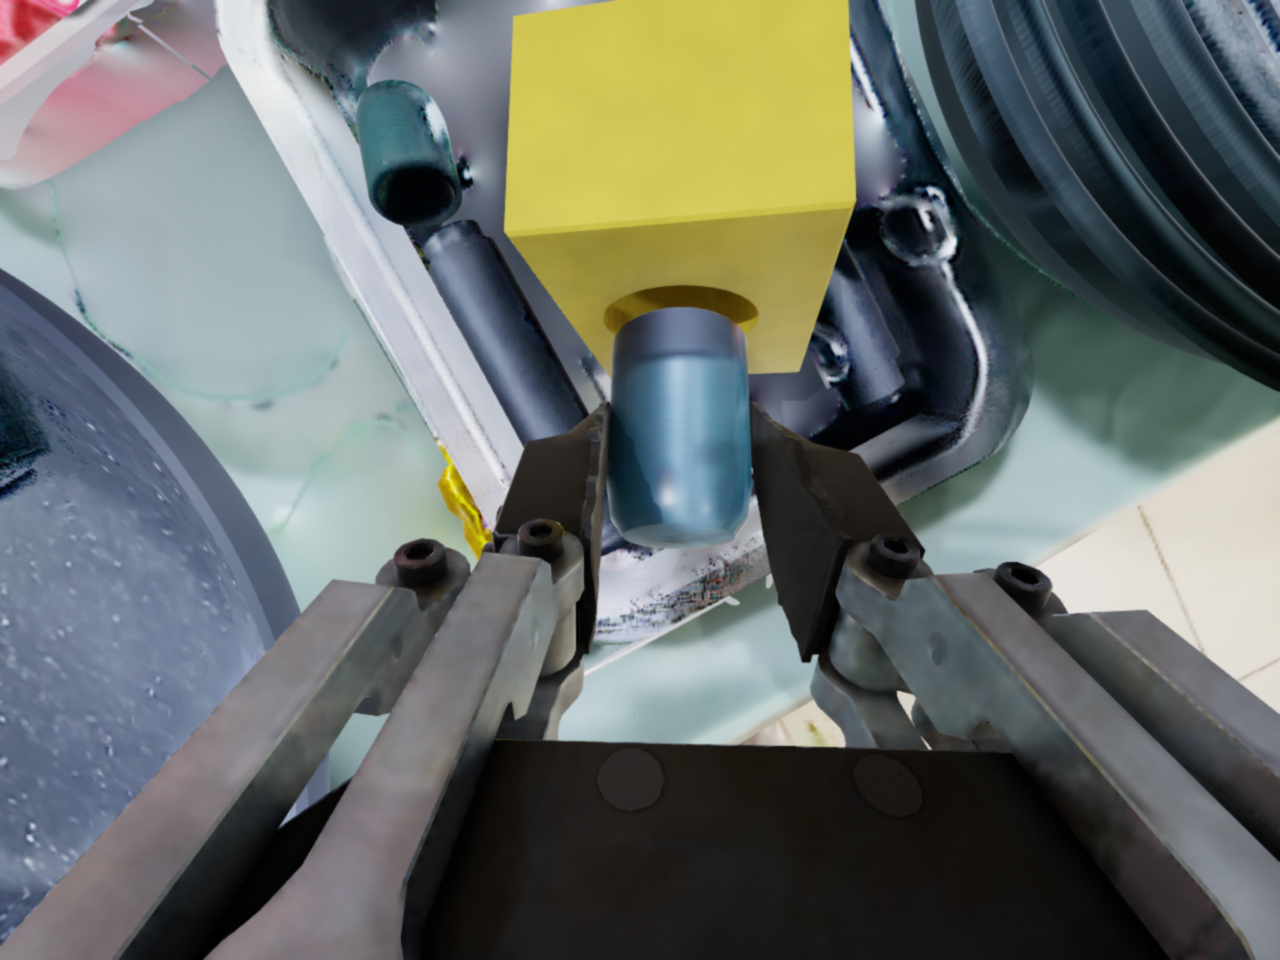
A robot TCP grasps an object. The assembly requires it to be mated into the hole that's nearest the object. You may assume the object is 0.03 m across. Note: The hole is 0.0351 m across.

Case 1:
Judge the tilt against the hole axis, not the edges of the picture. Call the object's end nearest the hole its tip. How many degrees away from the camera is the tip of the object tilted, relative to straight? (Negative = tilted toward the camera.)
11°

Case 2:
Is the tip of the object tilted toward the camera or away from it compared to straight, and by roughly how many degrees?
Away from the camera, 11°

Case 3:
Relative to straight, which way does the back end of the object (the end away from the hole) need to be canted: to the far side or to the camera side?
Far side
